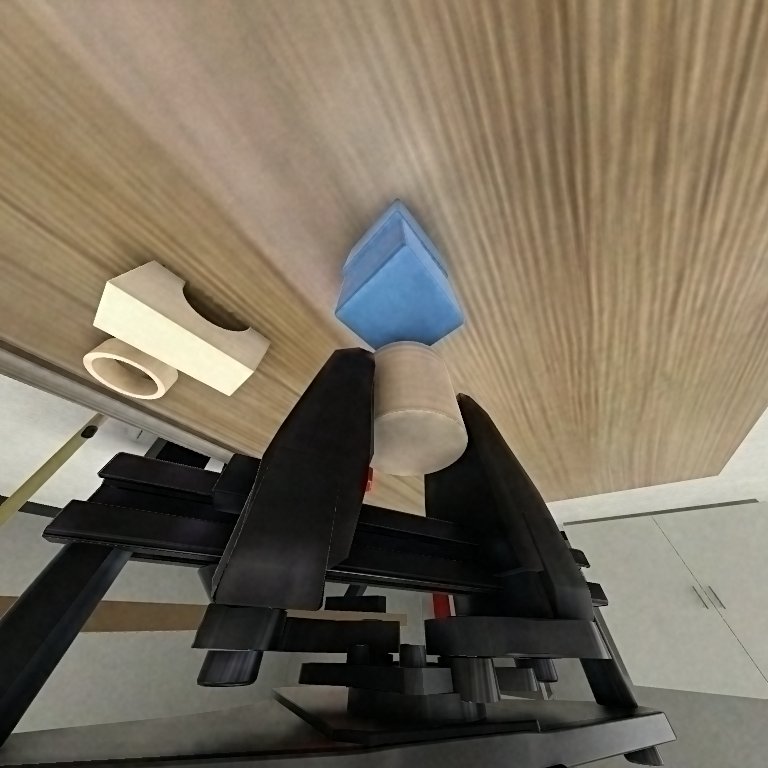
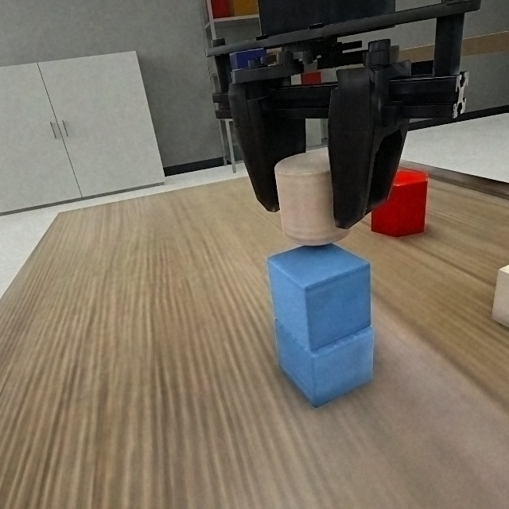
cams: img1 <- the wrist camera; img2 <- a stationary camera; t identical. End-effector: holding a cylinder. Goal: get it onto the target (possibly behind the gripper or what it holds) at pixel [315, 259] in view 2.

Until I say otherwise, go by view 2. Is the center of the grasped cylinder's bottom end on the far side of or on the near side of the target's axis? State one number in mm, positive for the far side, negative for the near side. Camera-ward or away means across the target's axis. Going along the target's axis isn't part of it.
19.6
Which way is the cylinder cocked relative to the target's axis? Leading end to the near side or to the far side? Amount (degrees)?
Far side, 4°
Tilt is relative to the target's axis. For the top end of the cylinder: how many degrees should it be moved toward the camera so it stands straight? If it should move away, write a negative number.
-4°
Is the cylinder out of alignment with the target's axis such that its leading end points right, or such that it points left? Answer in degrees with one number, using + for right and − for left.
1
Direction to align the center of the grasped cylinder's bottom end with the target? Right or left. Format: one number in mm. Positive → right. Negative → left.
-1.6
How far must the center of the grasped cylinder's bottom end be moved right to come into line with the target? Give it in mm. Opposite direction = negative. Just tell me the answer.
-1.6
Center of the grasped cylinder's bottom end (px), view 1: (404, 376)
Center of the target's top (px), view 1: (400, 319)
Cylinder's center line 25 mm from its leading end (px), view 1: (409, 434)
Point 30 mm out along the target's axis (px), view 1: (404, 393)
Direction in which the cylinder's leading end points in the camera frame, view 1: [0.01, -0.66, 0.76]
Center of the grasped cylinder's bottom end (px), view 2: (317, 229)
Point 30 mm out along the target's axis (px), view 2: (310, 181)
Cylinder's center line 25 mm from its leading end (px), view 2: (312, 172)
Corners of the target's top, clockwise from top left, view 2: (264, 256), (324, 237), (372, 261), (304, 286)
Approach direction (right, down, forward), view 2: [0.13, 0.90, 0.42]
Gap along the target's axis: 3.9 mm
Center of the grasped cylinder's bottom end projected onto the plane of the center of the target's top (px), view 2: (318, 238)
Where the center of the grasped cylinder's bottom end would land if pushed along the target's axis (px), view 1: (403, 368)
